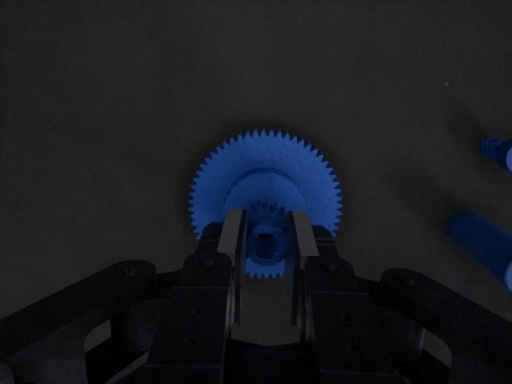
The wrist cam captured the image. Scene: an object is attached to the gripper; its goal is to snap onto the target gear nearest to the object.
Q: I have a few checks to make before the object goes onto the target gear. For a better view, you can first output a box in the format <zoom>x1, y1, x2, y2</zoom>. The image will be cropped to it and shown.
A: <zoom>170, 120, 380, 330</zoom>
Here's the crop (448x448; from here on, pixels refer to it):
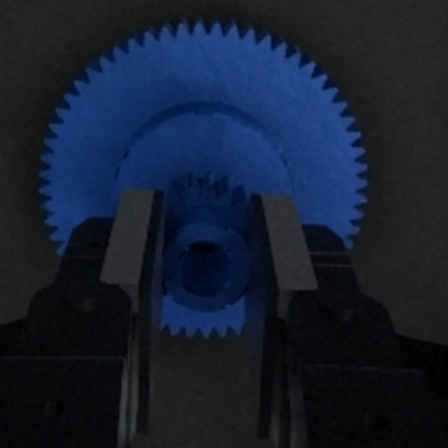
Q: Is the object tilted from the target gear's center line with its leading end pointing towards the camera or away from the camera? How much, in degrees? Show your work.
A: Leading end at (203, 230)
20 mm back along its center line: (205, 268)
If it were straight, that would be at (204, 271)
The difference has a component of 2.9 px towards the camera
At about 5.96 px/mm, that's 2.9 / 5.96 = 0.5 mm
Its rear end leans asin(0.5 / 20) = 1° that way, so its leading end points away from the camera
=> away, 1 degree
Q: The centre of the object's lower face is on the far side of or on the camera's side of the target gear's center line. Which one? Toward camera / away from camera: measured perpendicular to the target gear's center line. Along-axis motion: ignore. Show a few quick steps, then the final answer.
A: Leading end at (203, 230), target gear at (203, 203)
Gap along the axis ≈ 1.5 mm
Pushed straight on, it lands at (203, 227)
Its miss has a component of 24.1 px away from the camera
Scale that way ≈ 5.35 px/mm
Offset = 24.1 / 5.35 = 4.5 mm
=> far side
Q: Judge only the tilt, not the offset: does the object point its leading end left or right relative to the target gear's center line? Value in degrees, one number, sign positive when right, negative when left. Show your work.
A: Leading end at (203, 230)
20 mm back along its center line: (205, 268)
If it were straight, that would be at (204, 271)
The difference has a component of 1.1 px right
At about 6.35 px/mm, that's 1.1 / 6.35 = 0.2 mm
Its rear end leans asin(0.2 / 20) = 1° that way, so its leading end points left
=> -1
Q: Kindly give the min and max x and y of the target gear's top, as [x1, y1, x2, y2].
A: [111, 113, 294, 290]
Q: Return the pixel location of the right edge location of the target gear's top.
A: (296, 201)
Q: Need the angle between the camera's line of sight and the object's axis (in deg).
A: 17 degrees
